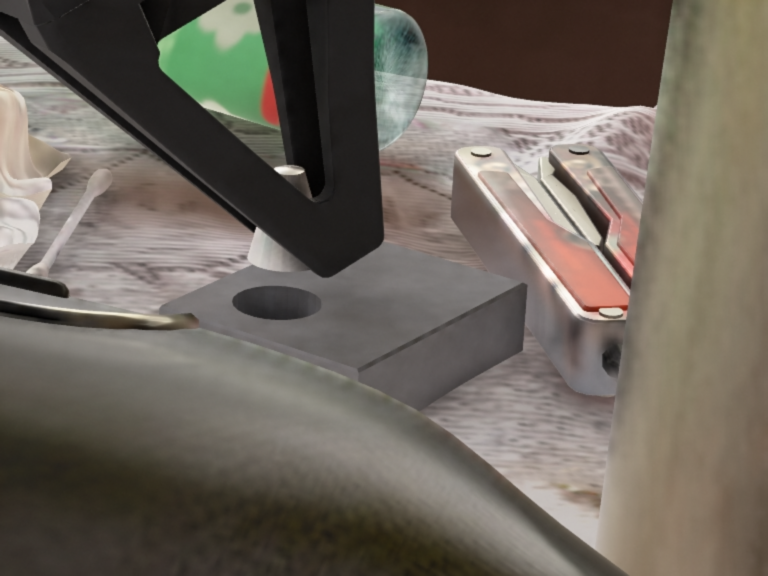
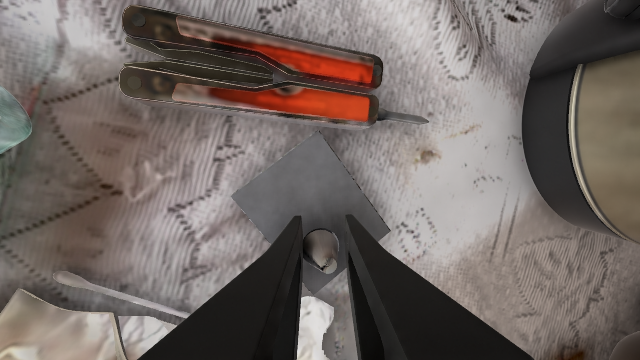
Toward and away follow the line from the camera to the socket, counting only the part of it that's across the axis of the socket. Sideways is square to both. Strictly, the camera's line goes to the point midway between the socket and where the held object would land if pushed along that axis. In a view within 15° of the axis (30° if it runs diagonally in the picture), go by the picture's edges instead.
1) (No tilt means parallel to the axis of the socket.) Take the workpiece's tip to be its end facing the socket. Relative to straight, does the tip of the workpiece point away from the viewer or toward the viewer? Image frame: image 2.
toward
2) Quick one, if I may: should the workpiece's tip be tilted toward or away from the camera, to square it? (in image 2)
Away
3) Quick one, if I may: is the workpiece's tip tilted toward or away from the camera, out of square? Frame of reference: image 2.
Toward
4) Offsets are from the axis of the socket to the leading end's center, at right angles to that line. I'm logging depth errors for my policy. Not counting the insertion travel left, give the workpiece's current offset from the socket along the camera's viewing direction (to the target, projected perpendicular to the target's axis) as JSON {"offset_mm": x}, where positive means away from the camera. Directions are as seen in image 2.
{"offset_mm": -3}
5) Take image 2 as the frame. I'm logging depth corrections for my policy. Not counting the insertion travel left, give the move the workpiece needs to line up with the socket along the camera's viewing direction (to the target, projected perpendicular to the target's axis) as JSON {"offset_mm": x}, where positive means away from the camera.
{"offset_mm": 3}
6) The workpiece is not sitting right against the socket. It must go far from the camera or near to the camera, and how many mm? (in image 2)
Far from the camera, by 3 mm.
